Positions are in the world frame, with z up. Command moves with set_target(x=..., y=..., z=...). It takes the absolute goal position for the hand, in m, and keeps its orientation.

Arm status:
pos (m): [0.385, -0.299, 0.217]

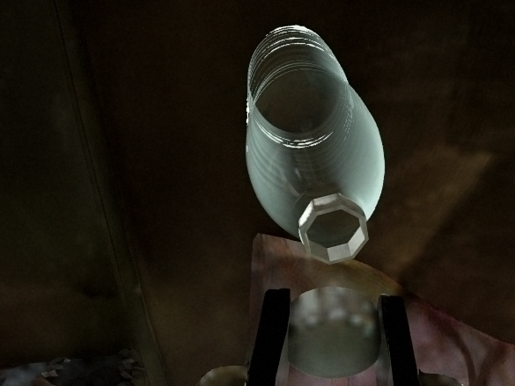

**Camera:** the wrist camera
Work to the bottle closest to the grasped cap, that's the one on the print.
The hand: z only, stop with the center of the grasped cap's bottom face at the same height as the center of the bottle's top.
set_target(x=0.385, y=-0.299, z=0.184)
